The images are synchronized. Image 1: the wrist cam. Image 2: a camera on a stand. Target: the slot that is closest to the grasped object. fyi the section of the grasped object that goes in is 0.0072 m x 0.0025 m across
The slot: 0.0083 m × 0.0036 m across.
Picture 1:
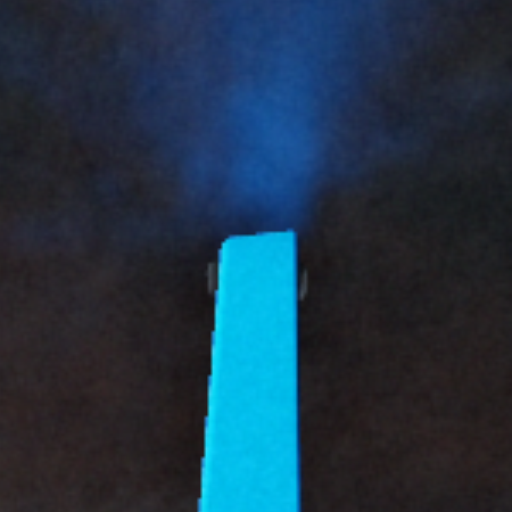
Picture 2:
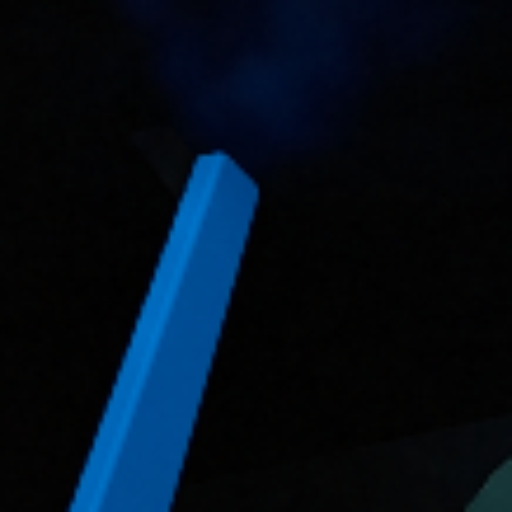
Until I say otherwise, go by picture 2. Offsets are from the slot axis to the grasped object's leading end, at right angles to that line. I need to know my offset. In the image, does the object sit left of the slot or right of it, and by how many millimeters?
Right of it, 4.1 mm
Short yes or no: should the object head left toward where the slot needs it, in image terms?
Yes
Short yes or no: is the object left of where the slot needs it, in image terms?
No
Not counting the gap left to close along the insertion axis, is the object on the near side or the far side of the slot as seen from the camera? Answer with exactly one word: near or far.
near
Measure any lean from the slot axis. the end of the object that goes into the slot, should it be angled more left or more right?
left
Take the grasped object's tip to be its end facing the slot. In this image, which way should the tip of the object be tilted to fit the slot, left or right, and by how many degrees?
Left, 3 degrees
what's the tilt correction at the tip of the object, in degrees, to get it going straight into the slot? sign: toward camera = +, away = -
-4°
